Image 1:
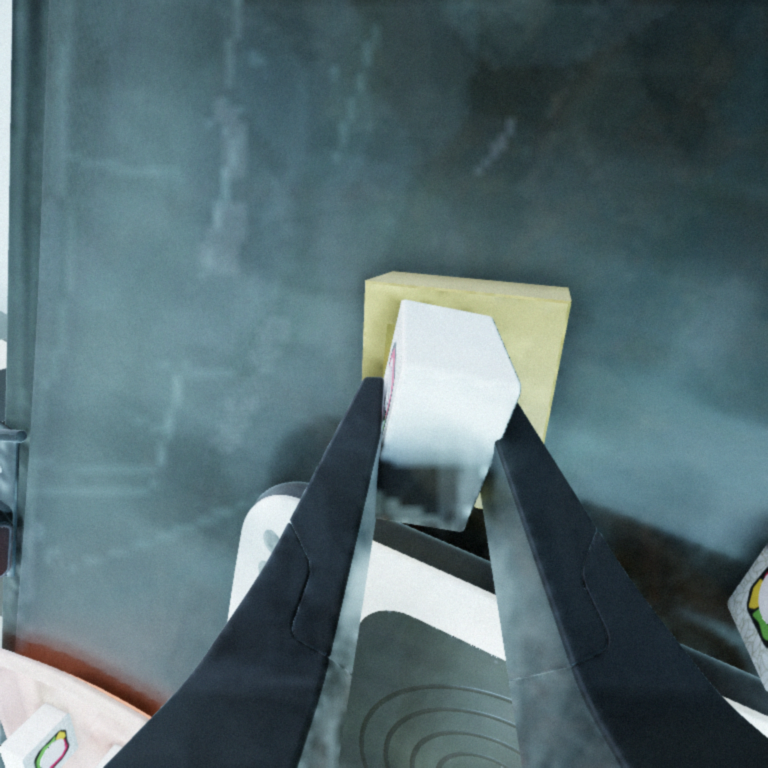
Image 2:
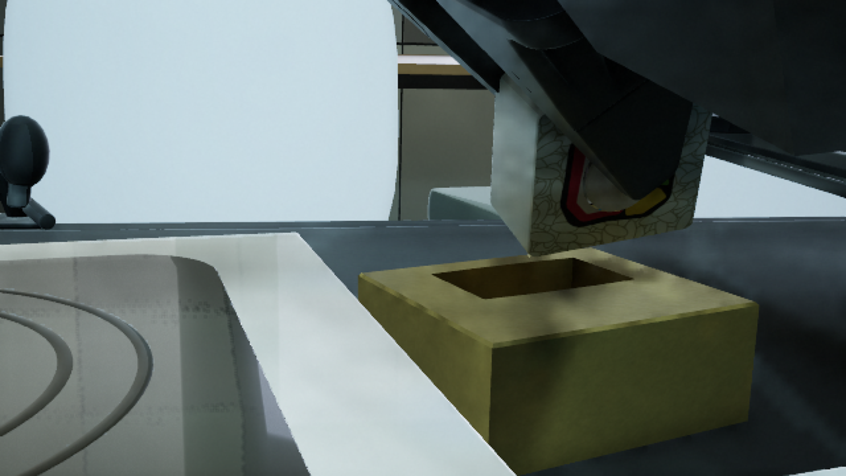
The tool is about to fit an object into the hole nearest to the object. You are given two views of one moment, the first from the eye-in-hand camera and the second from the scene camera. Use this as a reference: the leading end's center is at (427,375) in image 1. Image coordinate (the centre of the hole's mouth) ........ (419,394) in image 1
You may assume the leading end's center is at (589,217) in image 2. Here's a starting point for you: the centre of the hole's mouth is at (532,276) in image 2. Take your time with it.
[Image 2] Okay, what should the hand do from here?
Swing the object's back end 20° to the far side, pivoting on its leading end. Twist it 10° counterclockwise, as seen from its back end. Shift the object 11 mm left and 3 mm to the near side. Then push it straight in.
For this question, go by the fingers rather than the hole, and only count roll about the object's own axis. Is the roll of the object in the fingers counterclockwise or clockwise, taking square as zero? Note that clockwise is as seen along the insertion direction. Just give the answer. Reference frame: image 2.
clockwise
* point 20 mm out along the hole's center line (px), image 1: (398,423)
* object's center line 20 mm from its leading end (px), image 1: (432,425)
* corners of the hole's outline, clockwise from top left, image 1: (385,323), (467,333), (452,462), (379,446)
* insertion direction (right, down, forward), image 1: [0.32, -0.32, 0.89]
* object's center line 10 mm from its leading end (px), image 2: (594,175)
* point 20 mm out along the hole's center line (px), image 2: (537,180)
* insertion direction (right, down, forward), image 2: [-0.02, 0.98, 0.21]
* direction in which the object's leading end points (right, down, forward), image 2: [0.00, 0.84, 0.54]
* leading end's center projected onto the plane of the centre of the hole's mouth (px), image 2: (585,276)
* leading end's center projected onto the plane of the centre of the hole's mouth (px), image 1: (438,361)
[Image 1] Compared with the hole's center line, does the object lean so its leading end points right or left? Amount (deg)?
17° left
